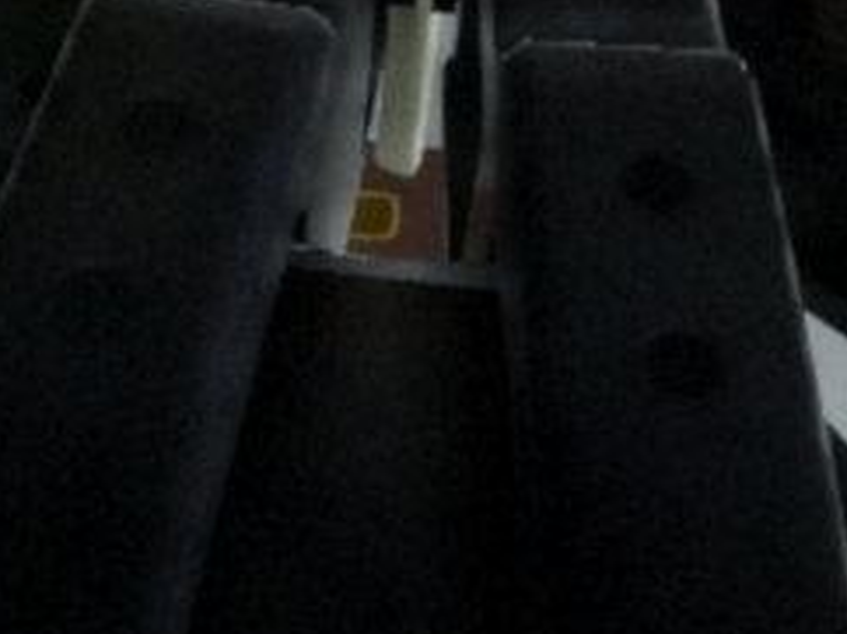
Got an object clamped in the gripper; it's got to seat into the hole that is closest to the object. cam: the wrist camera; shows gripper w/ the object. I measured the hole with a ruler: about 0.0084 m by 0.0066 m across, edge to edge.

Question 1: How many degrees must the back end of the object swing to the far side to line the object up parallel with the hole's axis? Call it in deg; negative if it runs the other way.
-0.5
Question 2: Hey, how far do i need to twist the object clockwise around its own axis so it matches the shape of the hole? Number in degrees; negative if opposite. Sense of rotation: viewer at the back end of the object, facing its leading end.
-22.9
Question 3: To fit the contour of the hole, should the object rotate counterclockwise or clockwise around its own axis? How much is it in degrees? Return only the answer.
counterclockwise, 22.9°
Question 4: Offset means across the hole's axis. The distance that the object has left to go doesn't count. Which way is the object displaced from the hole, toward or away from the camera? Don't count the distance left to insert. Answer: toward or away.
away
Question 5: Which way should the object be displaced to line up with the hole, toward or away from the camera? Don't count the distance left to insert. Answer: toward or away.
toward
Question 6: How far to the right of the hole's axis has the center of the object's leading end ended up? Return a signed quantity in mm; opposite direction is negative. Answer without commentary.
3.6
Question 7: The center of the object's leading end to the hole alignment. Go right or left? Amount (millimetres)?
left, 3.6 mm
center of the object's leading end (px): (397,159)
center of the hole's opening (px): (366,214)
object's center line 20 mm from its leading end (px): (404,100)
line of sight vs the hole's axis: 20.6°
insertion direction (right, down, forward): [-0.09, 0.44, 0.89]
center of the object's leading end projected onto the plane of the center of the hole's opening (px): (392,198)
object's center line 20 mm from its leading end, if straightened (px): (405,102)
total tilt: 0.8°
